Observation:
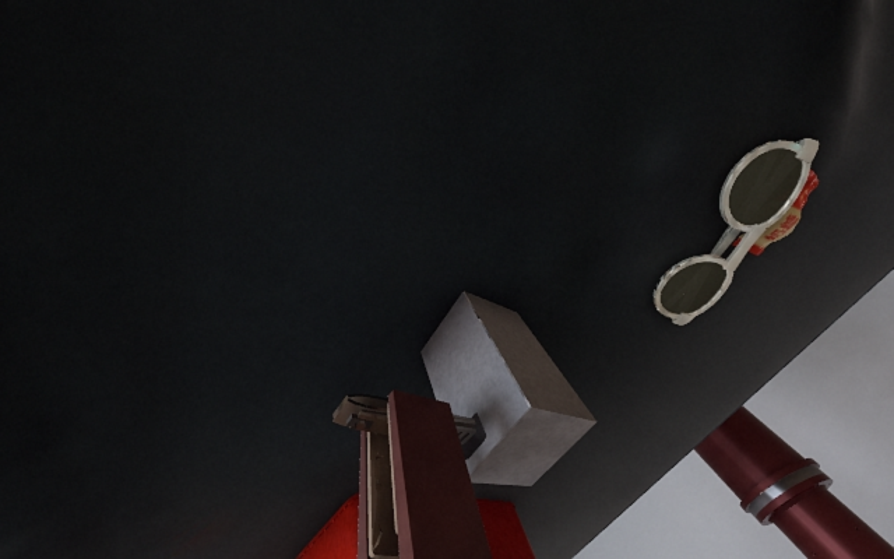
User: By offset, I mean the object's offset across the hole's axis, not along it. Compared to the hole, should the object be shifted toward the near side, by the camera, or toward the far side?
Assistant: Toward the far side, 1.6 mm.

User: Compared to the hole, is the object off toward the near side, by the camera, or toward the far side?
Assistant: Toward the near side, 1.6 mm.

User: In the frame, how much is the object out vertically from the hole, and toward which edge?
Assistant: 1.6 mm, toward the top edge

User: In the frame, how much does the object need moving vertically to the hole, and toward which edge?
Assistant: 1.6 mm, toward the bottom edge
